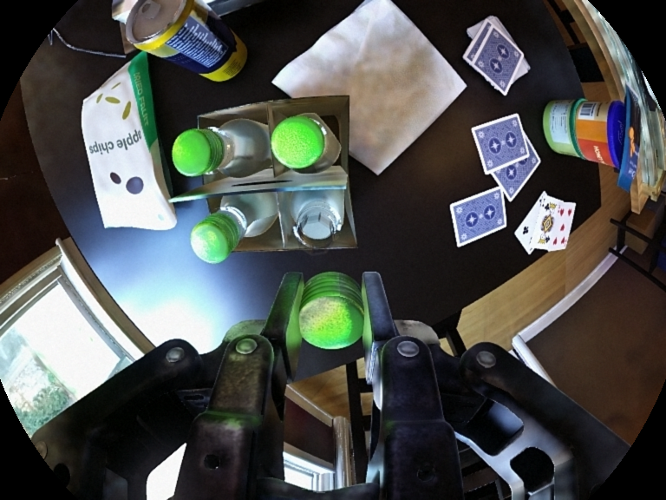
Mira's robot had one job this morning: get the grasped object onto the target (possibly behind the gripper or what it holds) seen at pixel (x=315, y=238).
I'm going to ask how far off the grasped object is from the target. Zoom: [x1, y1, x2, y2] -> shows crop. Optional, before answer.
[270, 200, 440, 370]
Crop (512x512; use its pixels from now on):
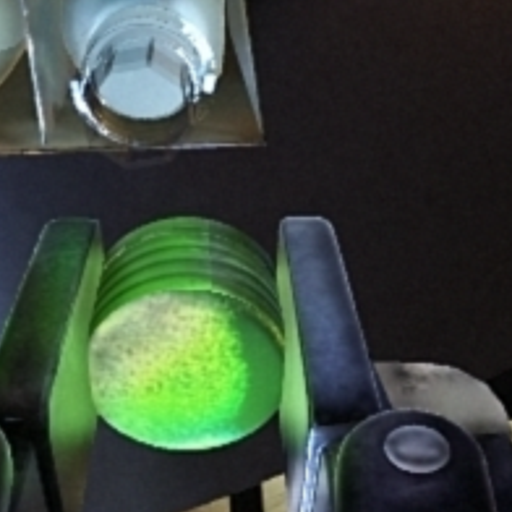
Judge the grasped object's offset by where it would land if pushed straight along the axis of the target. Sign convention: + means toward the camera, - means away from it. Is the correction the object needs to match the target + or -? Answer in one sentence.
The correction is +.
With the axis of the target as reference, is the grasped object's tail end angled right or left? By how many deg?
left, 1°
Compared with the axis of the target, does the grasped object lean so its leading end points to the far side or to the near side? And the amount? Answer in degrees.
far side, 2°
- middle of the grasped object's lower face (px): (186, 298)
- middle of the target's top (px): (138, 116)
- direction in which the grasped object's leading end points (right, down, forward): [0.00, -0.38, 0.93]
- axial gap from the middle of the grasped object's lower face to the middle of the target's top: 35.1 mm
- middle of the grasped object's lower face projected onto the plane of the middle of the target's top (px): (183, 184)
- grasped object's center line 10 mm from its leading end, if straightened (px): (187, 343)
